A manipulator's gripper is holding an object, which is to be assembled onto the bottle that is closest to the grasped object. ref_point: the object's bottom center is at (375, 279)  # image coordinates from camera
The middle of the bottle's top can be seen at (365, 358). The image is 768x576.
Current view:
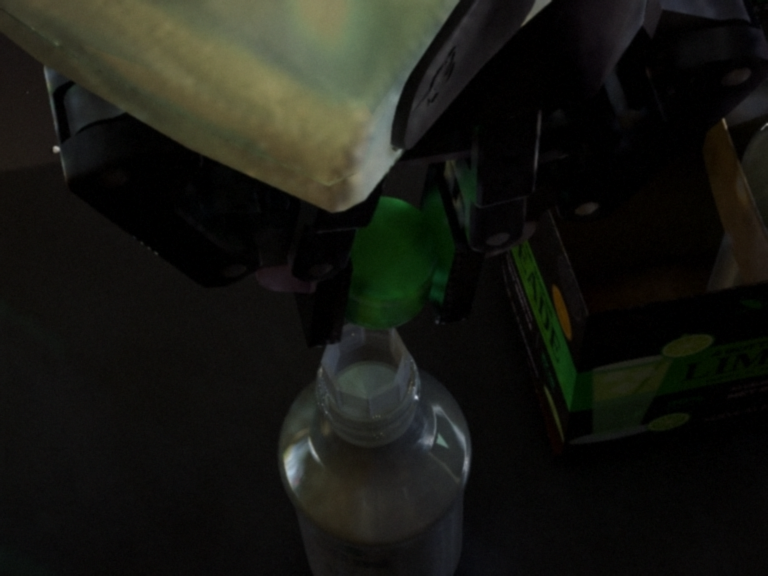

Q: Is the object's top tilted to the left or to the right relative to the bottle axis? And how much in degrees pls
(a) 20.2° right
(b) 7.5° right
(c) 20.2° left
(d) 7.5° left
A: b

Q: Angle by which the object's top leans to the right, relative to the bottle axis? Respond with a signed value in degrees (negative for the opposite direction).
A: 7.5

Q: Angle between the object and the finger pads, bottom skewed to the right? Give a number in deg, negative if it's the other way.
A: -0.2

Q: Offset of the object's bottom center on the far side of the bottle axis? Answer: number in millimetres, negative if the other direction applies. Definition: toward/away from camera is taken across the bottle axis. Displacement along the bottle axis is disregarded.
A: 13.5
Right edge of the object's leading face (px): (430, 277)
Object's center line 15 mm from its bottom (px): (381, 250)
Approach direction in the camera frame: [0.03, 0.39, 0.92]
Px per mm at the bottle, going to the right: 4.4
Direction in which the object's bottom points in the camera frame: [-0.10, 0.42, 0.90]
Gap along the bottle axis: 13.3 mm
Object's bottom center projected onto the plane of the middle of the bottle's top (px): (377, 302)
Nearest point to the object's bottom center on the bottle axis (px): (363, 336)
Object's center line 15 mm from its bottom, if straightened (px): (373, 252)
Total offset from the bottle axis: 14.0 mm
